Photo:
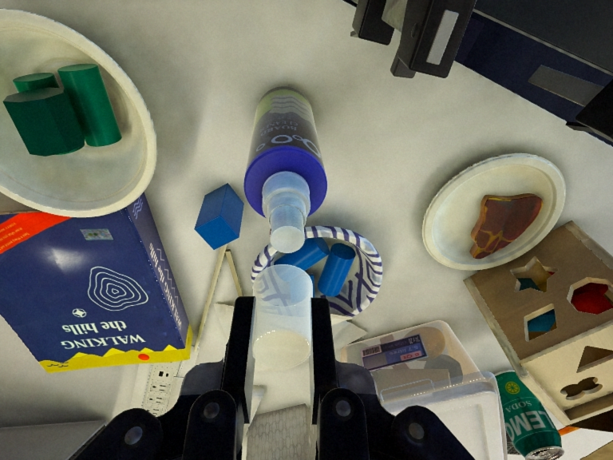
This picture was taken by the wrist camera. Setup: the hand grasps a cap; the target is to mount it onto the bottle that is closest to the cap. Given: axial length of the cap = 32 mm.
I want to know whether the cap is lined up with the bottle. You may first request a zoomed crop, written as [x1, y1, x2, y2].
[160, 190, 370, 400]
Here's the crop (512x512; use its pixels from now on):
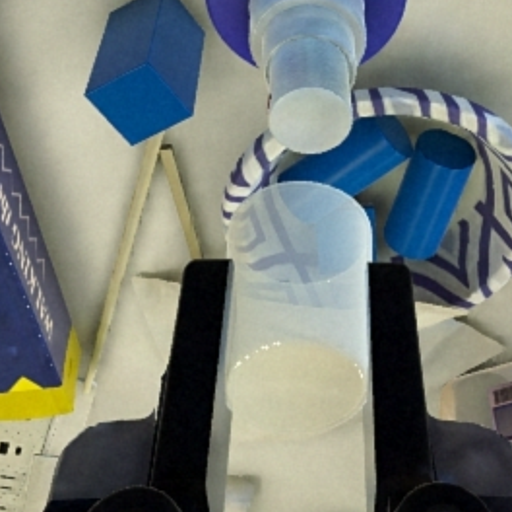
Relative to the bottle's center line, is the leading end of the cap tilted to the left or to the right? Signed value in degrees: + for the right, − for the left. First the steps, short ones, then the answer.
Leading end at [300, 235]
30 mm back along its center line: [296, 382]
If it were straight, that would be at [300, 386]
The difference has a component of 4.0 px to the left
At about 7.01 px/mm, that's 4.0 / 7.01 = 0.6 mm
Its back end leans asin(0.6 / 30) = 1° that way, so its leading end points to the right
Final answer: 1
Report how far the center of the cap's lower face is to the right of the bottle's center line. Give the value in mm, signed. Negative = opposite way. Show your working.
Leading end at [300, 235], bottle at [310, 122]
Gap along the axis ≈ 33.4 mm
Pushed straight on, it lands at [299, 116]
Its miss has a component of 10.7 px to the left
Scale that way ≈ 4.95 px/mm
Offset = 10.7 / 4.95 = 2.2 mm
Final answer: -2.2
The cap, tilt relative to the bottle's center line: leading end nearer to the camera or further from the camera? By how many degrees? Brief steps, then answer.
Leading end at [300, 235]
30 mm back along its center line: [296, 382]
If it were straight, that would be at [300, 386]
The difference has a component of 3.7 px nearer to the camera
At about 4.32 px/mm, that's 3.7 / 4.32 = 0.9 mm
Its back end leans asin(0.9 / 30) = 2° that way, so its leading end points further from the camera
Final answer: Further, 2°
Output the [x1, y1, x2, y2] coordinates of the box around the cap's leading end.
[227, 180, 371, 286]
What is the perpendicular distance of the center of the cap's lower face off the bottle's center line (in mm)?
2.7 mm
